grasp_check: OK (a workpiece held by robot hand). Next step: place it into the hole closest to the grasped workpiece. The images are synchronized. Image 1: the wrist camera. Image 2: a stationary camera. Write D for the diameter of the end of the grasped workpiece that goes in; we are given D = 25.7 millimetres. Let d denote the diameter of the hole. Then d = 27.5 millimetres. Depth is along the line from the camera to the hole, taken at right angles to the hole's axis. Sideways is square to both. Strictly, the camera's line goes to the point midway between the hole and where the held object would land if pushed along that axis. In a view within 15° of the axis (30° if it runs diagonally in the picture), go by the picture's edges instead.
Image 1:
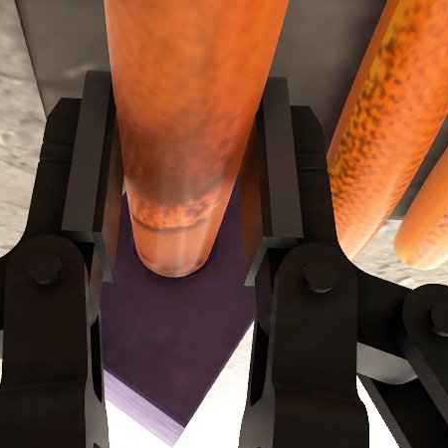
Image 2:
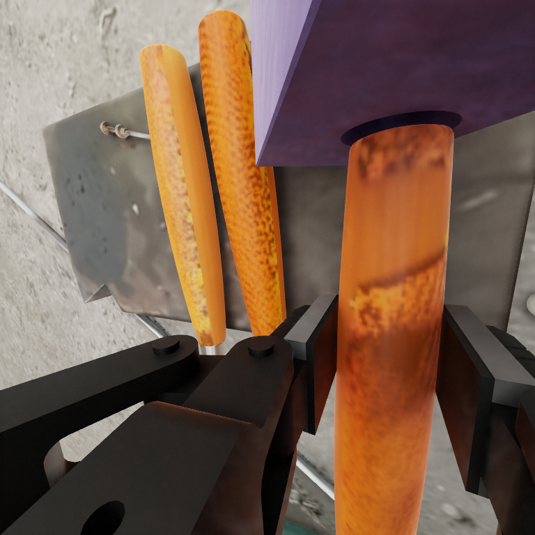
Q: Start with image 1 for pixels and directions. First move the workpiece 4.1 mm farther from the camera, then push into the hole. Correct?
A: Yes. It's already straight, so go ahead.
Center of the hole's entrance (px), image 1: [175, 236]
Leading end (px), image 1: [173, 244]
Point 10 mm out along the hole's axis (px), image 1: [177, 220]
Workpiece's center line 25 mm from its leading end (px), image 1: [177, 201]
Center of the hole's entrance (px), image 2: [395, 132]
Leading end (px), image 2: [397, 138]
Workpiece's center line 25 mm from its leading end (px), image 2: [390, 238]
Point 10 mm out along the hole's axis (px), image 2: [391, 173]
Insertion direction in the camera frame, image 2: [-0.03, -0.97, -0.22]
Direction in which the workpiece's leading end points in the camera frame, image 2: [-0.04, -0.98, -0.21]
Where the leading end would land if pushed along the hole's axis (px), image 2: [398, 127]
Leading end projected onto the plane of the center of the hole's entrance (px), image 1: [172, 248]
